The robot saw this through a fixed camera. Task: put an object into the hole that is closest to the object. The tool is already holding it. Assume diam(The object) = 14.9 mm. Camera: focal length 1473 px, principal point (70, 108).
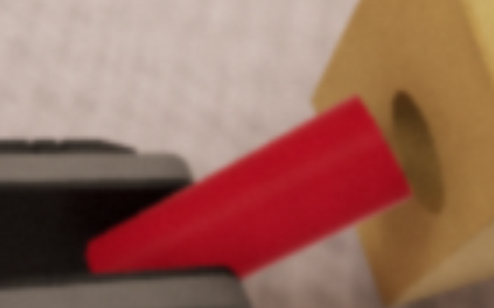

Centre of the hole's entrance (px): (417, 153)
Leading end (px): (384, 145)
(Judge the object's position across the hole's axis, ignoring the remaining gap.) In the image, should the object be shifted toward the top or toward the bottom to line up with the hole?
Toward the bottom
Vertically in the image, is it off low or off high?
High
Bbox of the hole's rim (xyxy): [392, 91, 444, 215]
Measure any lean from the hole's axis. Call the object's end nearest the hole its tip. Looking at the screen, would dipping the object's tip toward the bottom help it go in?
Yes
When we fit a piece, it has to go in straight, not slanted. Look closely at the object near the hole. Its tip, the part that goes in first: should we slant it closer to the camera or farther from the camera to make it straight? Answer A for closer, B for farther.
B
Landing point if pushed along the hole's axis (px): (414, 136)
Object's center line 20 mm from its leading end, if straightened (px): (234, 187)
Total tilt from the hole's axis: 17 degrees
